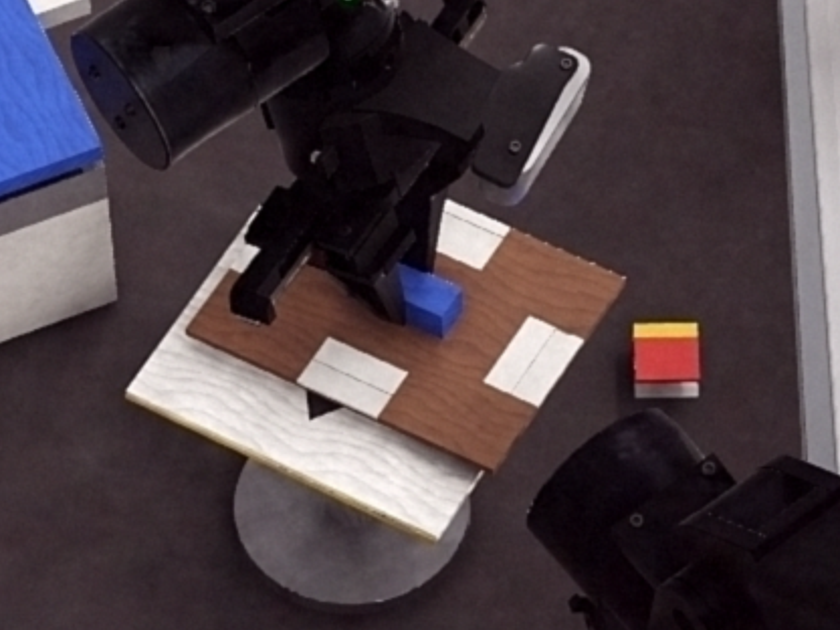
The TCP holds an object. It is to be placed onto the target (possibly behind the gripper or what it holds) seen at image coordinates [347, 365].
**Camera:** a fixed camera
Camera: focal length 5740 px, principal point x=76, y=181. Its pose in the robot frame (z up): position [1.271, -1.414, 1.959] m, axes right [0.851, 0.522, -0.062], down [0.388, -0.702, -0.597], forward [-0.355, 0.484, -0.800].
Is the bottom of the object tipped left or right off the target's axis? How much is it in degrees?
right, 1.5°
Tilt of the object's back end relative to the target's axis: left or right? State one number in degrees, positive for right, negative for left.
-1.5
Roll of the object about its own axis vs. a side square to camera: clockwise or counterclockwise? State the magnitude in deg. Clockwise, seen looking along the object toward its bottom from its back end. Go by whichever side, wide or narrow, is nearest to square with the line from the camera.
clockwise, 33.6°
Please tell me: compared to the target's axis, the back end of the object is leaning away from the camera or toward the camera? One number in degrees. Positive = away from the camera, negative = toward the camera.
0.9
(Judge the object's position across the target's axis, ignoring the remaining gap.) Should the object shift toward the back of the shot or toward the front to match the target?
Toward the front
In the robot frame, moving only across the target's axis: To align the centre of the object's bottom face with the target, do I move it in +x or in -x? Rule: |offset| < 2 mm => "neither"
-x
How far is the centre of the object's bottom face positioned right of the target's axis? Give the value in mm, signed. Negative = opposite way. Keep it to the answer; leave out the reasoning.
23.5
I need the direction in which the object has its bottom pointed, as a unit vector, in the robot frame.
[0.03, 0.00, -1.00]
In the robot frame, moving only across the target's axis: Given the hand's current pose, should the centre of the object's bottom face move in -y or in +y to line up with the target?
-y
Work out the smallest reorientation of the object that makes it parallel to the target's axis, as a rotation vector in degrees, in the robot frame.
[0, 2, 0]
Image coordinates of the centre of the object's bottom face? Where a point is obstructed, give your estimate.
x=405, y=309
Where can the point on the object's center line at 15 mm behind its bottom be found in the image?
x=403, y=286
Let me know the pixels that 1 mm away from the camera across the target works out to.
2.1
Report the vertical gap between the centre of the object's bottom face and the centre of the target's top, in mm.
4.2 mm
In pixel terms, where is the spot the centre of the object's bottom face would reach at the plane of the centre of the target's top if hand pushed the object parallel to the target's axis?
x=405, y=315
